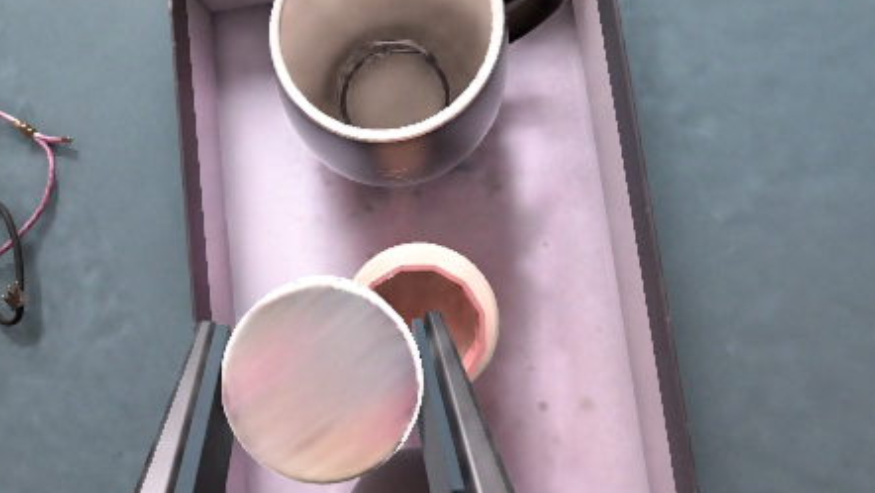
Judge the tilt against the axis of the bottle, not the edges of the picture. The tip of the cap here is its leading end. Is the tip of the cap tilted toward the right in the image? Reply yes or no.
no
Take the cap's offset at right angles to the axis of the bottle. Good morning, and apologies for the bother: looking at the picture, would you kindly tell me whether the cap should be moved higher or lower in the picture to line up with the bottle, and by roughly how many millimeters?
Higher, by 5.7 mm
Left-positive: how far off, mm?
22.1 mm
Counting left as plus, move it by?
-22.1 mm
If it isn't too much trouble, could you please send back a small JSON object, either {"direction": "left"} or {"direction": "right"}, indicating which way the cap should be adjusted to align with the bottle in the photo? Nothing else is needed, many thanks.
{"direction": "right"}
